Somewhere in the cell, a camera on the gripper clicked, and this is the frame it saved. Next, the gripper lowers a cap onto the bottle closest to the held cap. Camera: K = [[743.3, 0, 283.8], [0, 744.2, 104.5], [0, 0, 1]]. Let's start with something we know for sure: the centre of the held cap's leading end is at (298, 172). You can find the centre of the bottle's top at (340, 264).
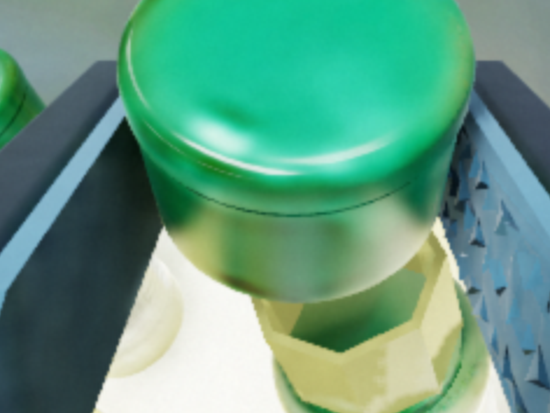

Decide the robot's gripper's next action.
Swing the cap's top 12° left and 8° to the far side, pivoting on its bottom. Then slide it straight on.
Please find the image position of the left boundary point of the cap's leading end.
(158, 212)
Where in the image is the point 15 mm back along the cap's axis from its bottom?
(296, 89)
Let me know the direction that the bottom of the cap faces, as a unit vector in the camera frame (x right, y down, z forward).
[0.03, 0.65, 0.76]
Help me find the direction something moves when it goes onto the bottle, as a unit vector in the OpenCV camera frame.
[0.28, 0.68, 0.68]
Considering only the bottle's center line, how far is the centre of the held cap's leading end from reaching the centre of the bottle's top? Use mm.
20 mm
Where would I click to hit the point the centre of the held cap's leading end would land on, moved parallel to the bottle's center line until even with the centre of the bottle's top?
(336, 262)
